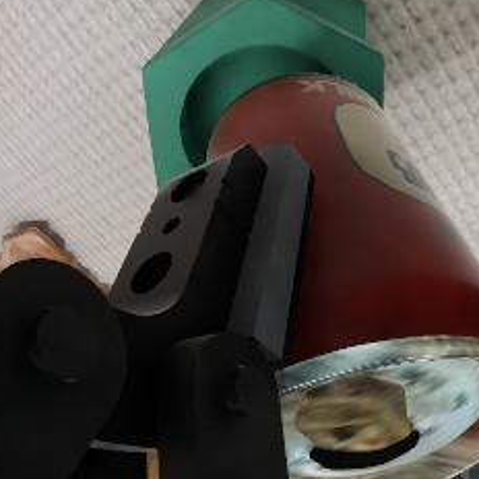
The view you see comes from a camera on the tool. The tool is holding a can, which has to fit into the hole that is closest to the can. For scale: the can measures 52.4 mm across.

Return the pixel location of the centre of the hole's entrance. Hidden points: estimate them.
(266, 130)
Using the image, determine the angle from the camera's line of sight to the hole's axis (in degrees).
20
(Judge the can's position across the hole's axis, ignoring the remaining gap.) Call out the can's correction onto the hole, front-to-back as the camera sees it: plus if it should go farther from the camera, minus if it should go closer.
-3.2 mm
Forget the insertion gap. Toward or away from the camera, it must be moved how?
Toward the camera
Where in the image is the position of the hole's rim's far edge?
(278, 205)
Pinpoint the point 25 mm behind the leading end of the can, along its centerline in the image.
(314, 212)
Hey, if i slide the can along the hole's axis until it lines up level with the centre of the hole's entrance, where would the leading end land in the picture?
(296, 135)
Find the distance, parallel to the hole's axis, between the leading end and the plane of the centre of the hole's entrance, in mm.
18.9 mm
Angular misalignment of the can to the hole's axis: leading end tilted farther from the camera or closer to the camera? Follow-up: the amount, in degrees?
6 degrees closer
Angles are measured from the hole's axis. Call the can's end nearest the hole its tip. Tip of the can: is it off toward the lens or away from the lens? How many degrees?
Toward the lens, 6°
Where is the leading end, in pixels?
(302, 159)
